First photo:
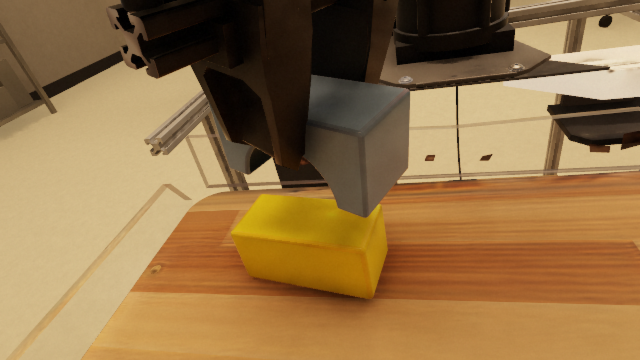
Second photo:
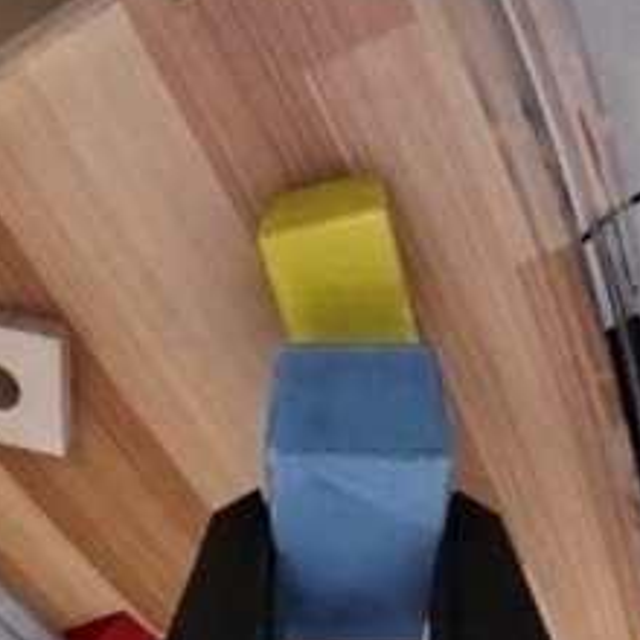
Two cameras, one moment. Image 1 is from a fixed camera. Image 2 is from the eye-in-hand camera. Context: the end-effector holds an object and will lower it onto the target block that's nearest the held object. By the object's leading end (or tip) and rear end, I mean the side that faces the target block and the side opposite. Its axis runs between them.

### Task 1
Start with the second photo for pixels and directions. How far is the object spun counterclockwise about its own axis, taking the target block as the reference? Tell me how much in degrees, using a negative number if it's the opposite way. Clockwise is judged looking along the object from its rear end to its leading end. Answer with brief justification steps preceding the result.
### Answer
Across its leading end, its midline runs from [283, 458] to [423, 458]
Matched to the target block, that would run from [286, 470] to [423, 446]
So it's rolled about 14° clockwise
Answer: -14
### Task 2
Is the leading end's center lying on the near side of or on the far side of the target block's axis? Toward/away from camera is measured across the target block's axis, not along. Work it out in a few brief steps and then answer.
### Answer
The second photo: leading end at [353, 458], target block at [352, 341]
The first photo: leading end at [314, 169], target block at [304, 217]
Let g be the gap along the axis, d the offset away from the second photo's camera, and s the offset to the right in the second photo
s ≈ -0.5 mm
In the second photo it looks 24.3 mm out along the axis: 0.5 g + 0.87 d = 24.3
In the first photo it looks 15.6 mm out along the axis: 0.79 g - 0.44 d + 0.43 s = 15.6
Solving: g = 26.9 mm, d = 12.4 mm
Answer: Far side
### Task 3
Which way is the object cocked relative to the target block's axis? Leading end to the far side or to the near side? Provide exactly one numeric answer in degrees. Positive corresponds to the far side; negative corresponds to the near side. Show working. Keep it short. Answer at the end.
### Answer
If it were straight, the object would be seen about 40° from end-on
It's seen about 45° from end-on
Its rear end leans 45 - 40 = 5° to the far side, so its leading end points to the near side
Answer: -5
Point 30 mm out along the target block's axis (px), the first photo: [286, 156]
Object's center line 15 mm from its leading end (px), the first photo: [308, 133]
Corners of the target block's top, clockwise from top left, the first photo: [260, 192], [382, 201], [363, 251], [227, 232]
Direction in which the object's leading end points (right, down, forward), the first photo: [0.12, 0.80, 0.59]
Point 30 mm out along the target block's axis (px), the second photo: [355, 418]
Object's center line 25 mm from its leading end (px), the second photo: [356, 554]
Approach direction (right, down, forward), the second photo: [-0.01, -0.54, 0.84]
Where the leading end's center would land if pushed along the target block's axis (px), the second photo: [352, 386]
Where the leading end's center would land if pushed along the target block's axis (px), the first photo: [328, 225]
